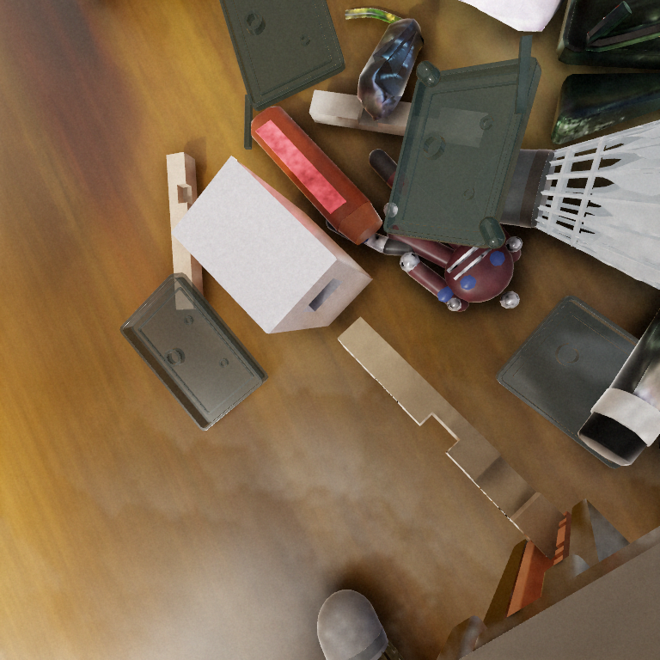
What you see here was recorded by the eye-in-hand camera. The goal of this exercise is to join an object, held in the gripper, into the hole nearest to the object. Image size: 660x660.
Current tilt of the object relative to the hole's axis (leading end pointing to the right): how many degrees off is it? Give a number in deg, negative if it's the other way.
+0.1
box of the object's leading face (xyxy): [337, 316, 364, 346]
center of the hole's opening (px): (323, 295)
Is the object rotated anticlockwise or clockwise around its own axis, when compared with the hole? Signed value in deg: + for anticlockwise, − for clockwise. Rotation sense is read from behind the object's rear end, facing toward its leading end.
-14.6
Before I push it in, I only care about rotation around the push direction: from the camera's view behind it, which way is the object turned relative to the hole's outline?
Clockwise
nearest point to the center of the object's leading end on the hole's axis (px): (356, 329)
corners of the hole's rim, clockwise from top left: (333, 278), (343, 281), (314, 311), (302, 311)
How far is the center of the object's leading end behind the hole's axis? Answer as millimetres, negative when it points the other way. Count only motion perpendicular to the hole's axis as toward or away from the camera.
-6.1
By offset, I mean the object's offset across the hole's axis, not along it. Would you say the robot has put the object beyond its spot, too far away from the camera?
No
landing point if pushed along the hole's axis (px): (316, 296)
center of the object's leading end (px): (351, 331)
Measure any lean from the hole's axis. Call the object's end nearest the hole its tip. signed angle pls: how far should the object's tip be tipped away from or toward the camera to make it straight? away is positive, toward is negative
-12.8°
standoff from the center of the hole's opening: 15.1 mm
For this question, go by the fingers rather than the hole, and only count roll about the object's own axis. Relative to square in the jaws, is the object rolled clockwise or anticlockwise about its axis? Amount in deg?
clockwise, 24.9°
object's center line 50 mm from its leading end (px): (483, 464)
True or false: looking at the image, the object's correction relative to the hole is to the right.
True
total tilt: 12.8°
